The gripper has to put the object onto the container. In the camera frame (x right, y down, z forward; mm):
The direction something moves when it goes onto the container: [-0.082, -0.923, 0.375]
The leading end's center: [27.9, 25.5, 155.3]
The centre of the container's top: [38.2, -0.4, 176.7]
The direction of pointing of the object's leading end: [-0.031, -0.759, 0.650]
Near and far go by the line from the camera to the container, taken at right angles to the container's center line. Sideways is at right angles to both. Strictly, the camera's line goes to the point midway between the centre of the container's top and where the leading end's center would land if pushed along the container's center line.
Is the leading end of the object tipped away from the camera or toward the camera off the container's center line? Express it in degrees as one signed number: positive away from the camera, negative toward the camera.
19
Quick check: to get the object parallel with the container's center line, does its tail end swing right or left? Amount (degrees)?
left, 2°
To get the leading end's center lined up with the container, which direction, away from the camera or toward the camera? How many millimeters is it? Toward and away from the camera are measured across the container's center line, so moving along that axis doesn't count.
away, 12.7 mm
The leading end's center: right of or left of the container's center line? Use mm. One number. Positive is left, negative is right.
10.2
